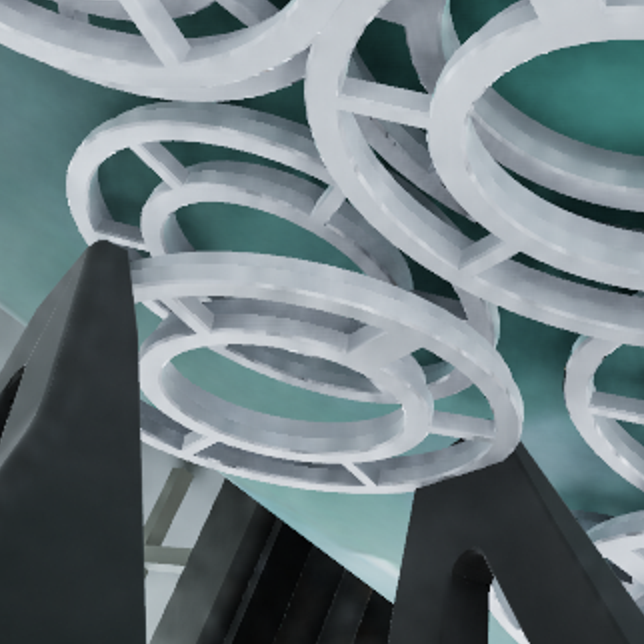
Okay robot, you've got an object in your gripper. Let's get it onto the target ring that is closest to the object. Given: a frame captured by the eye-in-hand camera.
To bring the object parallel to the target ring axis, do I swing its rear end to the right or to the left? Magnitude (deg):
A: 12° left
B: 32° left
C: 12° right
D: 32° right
A

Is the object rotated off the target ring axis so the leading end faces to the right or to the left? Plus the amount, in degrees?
left, 12°

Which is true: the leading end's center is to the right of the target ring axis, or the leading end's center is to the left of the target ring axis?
right

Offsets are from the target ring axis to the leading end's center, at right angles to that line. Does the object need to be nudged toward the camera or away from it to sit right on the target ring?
Toward it

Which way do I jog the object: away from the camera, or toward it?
toward
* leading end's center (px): (288, 368)
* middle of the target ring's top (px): (271, 280)
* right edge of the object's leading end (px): (500, 422)
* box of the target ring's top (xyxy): [67, 123, 493, 405]
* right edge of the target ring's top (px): (481, 380)
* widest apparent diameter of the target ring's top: 466 px
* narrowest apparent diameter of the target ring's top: 217 px
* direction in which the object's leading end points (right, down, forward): [0.17, -0.82, 0.55]
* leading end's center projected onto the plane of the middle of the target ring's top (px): (313, 313)
